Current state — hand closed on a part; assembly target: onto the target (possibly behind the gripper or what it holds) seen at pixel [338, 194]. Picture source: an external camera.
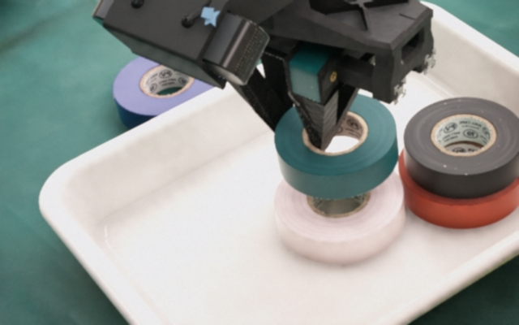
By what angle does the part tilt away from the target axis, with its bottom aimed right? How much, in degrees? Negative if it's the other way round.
1
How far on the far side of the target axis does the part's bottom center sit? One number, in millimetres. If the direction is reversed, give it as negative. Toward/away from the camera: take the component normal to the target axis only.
11
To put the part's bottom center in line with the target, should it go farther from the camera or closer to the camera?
Closer
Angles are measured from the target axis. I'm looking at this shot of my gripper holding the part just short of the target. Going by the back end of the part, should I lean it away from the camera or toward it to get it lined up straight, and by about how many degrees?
Away from the camera, 2°
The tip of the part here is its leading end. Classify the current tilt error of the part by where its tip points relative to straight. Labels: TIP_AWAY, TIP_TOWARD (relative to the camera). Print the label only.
TIP_AWAY
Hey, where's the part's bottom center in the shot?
(338, 156)
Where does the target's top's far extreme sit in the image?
(333, 152)
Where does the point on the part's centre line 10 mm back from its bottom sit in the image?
(336, 143)
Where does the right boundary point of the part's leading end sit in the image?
(398, 148)
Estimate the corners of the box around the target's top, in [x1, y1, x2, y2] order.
[274, 152, 403, 240]
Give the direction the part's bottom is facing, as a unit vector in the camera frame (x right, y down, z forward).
[0.14, 0.71, 0.68]
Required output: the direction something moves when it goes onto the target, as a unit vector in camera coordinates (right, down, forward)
[0.13, 0.74, 0.66]
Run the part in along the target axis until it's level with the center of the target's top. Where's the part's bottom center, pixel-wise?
(341, 182)
